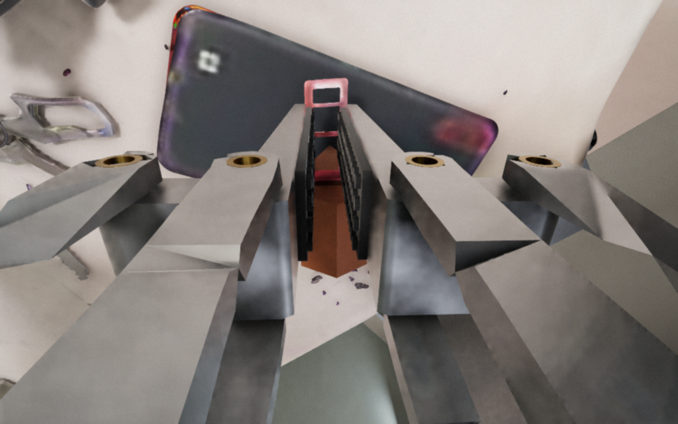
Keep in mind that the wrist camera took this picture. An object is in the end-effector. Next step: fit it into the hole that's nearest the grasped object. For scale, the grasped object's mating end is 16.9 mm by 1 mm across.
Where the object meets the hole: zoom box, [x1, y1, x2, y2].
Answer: [230, 60, 400, 230]
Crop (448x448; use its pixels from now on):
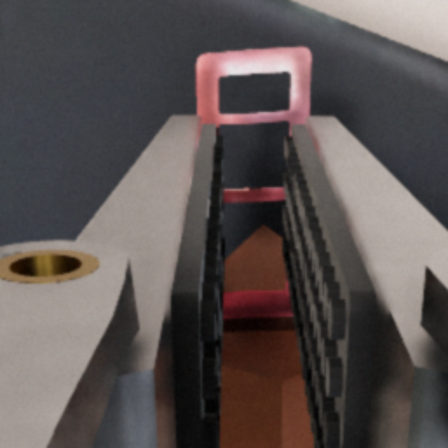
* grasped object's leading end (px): (251, 318)
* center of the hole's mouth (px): (275, 323)
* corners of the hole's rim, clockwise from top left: (209, 317), (338, 314), (341, 329), (209, 332)
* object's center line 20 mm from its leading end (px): (248, 189)
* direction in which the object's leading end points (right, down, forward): [0.00, 0.92, 0.39]
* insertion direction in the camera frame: [-0.01, 0.84, 0.54]
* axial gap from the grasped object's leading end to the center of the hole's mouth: 2.0 mm
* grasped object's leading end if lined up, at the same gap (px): (275, 311)
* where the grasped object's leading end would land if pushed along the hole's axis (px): (251, 330)
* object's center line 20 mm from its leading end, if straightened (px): (249, 195)
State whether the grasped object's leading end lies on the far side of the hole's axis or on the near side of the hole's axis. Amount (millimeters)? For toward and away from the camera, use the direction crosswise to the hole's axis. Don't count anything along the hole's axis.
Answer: near side, 2.2 mm
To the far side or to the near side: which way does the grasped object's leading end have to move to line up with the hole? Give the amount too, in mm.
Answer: far side, 2.2 mm
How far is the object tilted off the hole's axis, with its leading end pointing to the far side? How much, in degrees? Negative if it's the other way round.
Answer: -9
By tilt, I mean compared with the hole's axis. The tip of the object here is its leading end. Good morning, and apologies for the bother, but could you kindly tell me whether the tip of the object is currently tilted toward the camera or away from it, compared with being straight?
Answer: Toward
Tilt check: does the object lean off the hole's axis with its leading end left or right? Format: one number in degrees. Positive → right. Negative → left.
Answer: 0
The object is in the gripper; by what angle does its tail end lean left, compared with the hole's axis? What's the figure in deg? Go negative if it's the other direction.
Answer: 0
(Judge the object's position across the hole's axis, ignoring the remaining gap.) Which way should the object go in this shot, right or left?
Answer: It should go right.
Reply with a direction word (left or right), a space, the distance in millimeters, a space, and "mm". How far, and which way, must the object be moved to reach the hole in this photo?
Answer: right 3.8 mm
